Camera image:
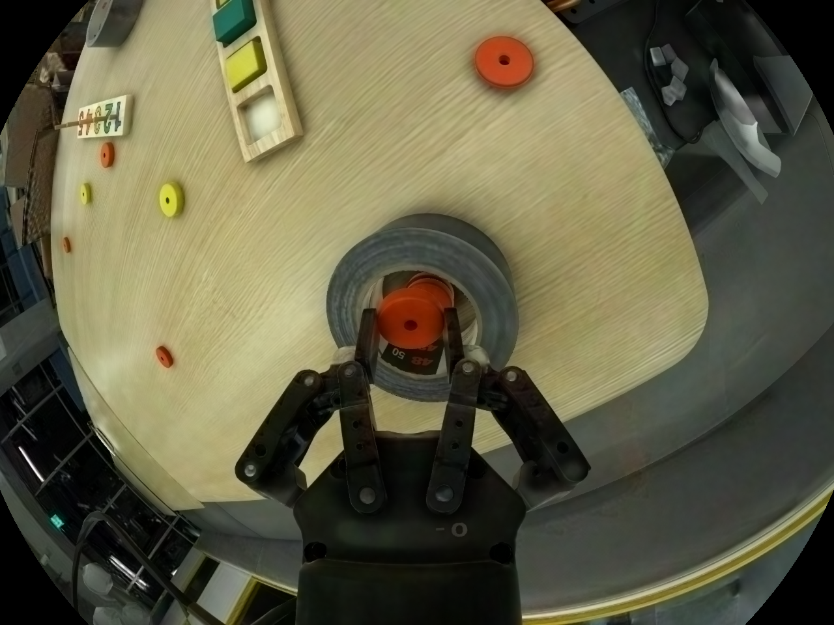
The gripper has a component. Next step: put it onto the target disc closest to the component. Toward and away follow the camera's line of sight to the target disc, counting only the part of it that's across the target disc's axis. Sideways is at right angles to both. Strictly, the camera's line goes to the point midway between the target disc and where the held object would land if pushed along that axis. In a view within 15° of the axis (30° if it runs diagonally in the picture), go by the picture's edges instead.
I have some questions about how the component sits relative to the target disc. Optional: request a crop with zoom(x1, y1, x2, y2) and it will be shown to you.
zoom(310, 220, 490, 400)
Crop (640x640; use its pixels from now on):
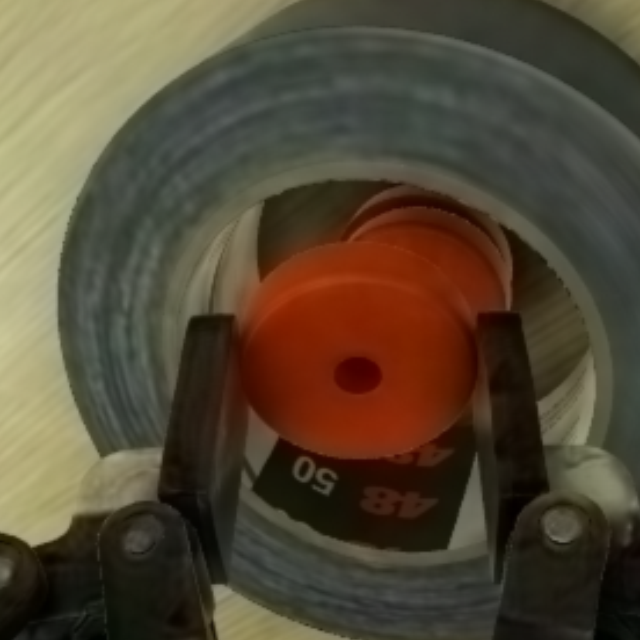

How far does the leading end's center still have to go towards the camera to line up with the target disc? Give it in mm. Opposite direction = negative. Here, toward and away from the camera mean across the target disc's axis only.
-13

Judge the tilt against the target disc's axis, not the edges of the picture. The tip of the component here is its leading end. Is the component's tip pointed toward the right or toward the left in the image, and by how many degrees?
Toward the left, 16°

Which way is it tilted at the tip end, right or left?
left
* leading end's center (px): (358,335)
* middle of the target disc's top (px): (413,309)
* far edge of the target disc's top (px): (378,379)
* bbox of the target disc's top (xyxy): [325, 224, 505, 387]
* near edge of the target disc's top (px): (451,233)
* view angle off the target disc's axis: 28°
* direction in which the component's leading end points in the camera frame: [-0.01, -0.60, 0.80]
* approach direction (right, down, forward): [0.22, -0.45, 0.87]
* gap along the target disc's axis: 40 mm
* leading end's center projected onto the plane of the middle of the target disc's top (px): (408,240)
